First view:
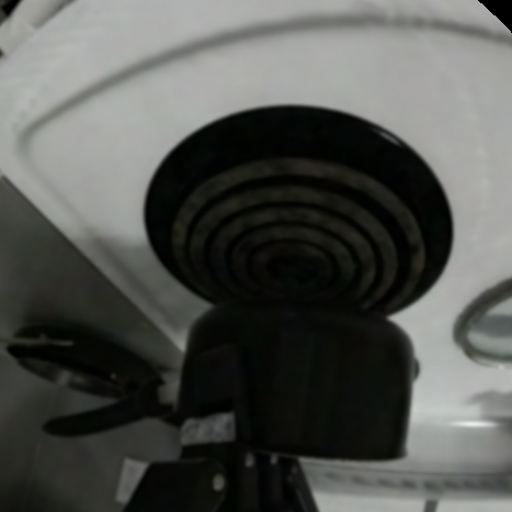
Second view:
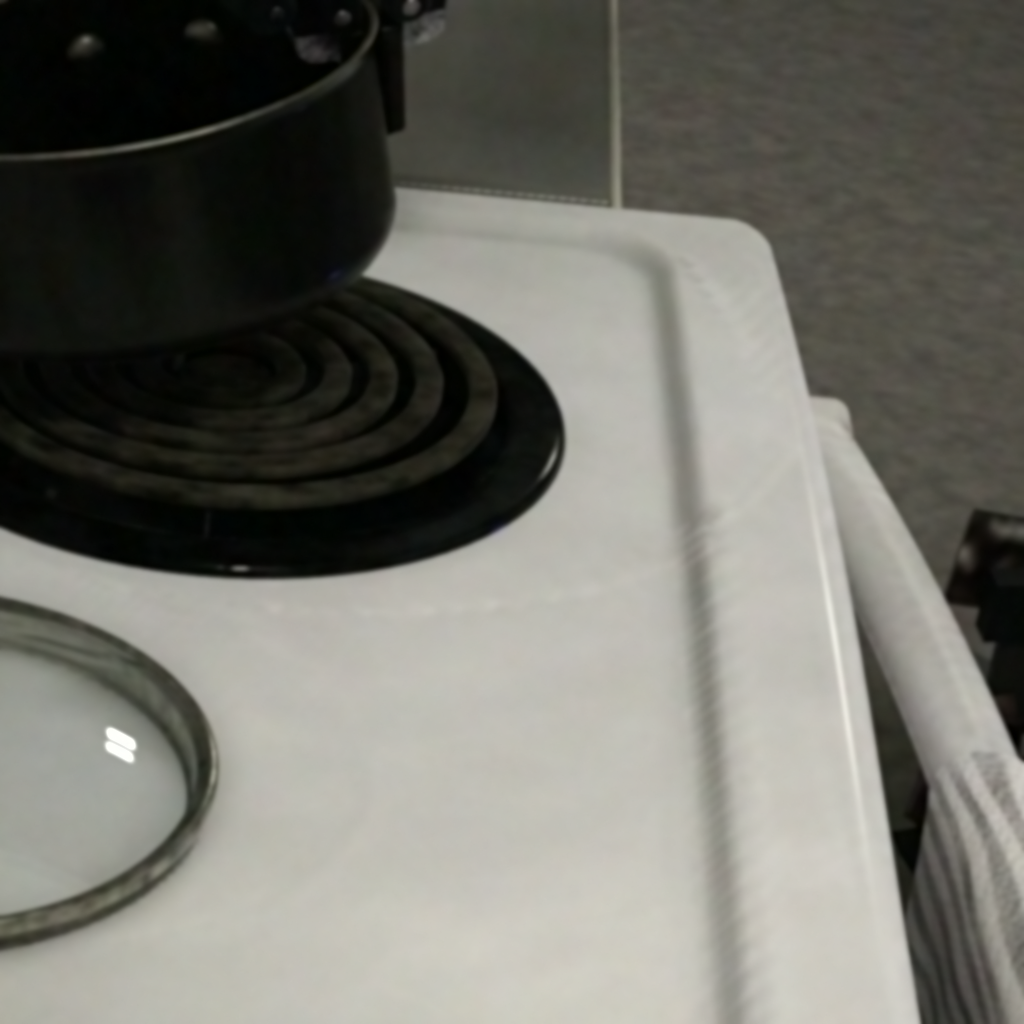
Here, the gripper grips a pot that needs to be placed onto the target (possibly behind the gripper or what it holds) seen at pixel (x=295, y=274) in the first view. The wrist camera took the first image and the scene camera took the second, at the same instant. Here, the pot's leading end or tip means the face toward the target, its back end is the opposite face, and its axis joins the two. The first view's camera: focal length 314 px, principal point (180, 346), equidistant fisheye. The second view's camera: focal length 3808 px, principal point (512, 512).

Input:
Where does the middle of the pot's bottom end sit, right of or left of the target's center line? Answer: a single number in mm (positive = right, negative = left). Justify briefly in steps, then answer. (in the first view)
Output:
Leading end at (302, 329), target at (295, 274)
Gap along the axis ≈ 28.4 mm
Pushed straight on, it lands at (305, 290)
Its miss has a component of 10.7 px right
Scale that way ≈ 1.58 px/mm
Offset = 10.7 / 1.58 = 6.8 mm
So: 6.8
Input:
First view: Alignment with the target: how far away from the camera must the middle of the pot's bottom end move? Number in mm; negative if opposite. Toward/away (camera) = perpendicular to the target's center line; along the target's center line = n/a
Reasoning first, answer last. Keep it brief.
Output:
The first view: leading end at (302, 329), target at (295, 274)
The second view: leading end at (158, 271), target at (213, 362)
Let g be the gap along the axis, d the offset away from the first view's camera, and s the offset to the right in the first view
s ≈ 6.8 mm
In the first view it looks 32.4 mm out along the axis: 0.81 g + 0.59 d - 0.01 s = 32.4
In the second view it looks -17.0 mm across the axis (right is positive): -0.99 d - 0.16 s = -17.0
Solving: g = 28.4 mm, d = 16.1 mm
So: -16.1
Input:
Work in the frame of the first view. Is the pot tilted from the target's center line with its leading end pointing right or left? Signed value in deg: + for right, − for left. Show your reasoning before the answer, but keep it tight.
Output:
Leading end at (302, 329)
50 mm back along its center line: (292, 413)
If it were straight, that would be at (293, 412)
The difference has a component of 0.3 px right
At about 1.73 px/mm, that's 0.3 / 1.73 = 0.2 mm
Its back end leans asin(0.2 / 50) = 0° that way
So: 0
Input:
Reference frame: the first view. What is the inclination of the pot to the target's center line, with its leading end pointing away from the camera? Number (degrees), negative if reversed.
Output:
-13
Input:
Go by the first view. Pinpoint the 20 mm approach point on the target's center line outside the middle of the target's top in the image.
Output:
(293, 302)
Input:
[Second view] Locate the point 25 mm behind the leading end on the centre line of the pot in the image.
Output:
(142, 187)
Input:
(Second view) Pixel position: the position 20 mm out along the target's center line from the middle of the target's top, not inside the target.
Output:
(218, 297)
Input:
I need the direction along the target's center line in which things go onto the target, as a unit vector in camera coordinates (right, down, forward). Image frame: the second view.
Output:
[-0.10, 0.87, 0.48]
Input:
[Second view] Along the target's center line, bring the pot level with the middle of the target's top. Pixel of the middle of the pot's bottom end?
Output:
(151, 363)
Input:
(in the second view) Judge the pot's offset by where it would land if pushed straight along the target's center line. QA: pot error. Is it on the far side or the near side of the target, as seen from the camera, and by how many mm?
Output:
Near side, 3.9 mm
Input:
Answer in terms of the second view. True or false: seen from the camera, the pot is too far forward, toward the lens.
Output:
True
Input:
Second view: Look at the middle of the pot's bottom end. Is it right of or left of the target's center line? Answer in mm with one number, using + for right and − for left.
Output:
-17.1
